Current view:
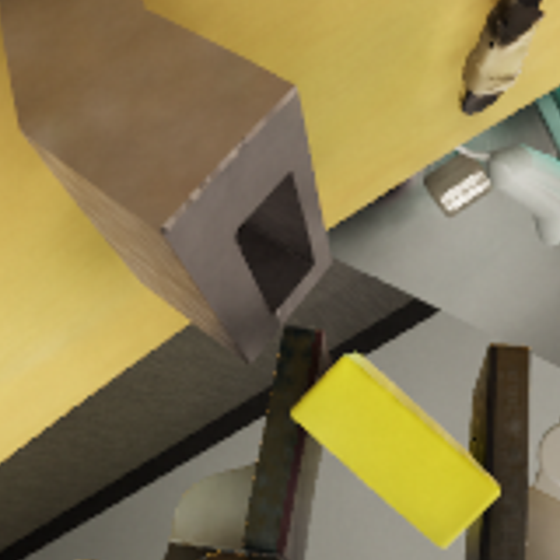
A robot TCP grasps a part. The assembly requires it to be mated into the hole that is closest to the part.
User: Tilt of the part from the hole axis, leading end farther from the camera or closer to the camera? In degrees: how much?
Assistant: Closer, 8.4°
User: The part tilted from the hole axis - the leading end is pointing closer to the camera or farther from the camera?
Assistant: Closer
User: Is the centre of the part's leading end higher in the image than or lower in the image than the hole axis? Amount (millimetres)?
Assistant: Lower, 12.6 mm
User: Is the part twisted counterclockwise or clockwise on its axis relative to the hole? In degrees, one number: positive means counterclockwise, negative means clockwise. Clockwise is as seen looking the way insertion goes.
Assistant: 13.5
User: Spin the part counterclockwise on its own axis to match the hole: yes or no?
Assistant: No
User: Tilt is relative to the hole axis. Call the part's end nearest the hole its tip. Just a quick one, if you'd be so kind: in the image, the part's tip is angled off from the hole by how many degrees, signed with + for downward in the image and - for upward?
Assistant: -8.6°
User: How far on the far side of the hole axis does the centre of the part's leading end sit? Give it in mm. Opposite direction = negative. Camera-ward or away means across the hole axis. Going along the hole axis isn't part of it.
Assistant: -6.0
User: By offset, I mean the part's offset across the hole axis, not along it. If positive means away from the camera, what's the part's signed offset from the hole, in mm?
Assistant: -6.0 mm
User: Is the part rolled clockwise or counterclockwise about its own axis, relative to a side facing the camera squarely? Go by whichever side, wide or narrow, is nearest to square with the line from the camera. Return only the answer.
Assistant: Counterclockwise
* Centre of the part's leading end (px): (327, 376)
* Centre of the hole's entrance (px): (280, 251)
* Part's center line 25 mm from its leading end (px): (445, 485)
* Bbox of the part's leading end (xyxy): [283, 345, 360, 410]
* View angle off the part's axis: 85.2°
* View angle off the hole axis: 67.0°
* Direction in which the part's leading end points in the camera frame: [-0.73, -0.68, 0.05]
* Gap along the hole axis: 21.1 mm
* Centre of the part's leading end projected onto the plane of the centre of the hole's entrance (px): (226, 304)
